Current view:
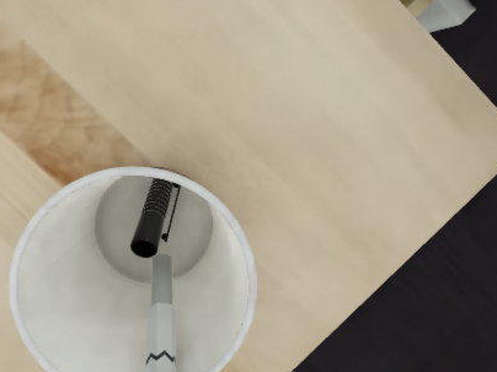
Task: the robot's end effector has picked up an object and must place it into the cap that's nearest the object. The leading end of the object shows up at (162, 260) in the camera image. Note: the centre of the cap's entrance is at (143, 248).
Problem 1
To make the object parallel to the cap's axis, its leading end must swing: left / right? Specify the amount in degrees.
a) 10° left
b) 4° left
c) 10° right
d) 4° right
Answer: c
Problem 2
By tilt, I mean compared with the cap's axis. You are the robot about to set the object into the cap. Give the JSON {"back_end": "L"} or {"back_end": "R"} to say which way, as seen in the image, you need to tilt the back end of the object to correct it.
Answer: {"back_end": "L"}
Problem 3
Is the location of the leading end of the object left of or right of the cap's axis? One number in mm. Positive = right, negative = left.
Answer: +9.2
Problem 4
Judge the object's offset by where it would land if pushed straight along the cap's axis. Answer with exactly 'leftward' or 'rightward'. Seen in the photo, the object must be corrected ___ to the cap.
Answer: leftward
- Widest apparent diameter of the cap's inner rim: 23 px
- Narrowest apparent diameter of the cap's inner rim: 15 px
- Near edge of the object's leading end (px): (164, 253)
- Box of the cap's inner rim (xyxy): [132, 240, 155, 256]
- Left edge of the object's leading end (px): (152, 259)
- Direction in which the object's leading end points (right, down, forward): [-0.08, -0.65, 0.76]
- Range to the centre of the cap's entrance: 26.3 cm
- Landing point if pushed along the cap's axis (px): (164, 250)
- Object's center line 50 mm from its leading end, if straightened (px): (136, 361)
